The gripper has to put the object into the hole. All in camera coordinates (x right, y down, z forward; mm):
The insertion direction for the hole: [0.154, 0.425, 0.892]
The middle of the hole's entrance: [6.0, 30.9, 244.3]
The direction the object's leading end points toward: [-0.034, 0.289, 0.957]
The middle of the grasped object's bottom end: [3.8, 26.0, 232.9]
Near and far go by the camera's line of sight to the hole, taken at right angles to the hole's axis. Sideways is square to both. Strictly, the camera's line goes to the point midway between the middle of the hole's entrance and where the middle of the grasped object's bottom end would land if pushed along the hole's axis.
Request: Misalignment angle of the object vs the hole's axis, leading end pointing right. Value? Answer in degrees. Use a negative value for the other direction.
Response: -7
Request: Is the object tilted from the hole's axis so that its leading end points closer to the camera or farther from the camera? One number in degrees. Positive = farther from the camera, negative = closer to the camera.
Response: +12
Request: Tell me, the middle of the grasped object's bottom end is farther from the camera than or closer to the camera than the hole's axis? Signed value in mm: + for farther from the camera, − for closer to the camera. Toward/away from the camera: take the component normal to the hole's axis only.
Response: 0
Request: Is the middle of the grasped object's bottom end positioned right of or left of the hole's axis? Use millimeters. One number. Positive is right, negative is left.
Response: 0
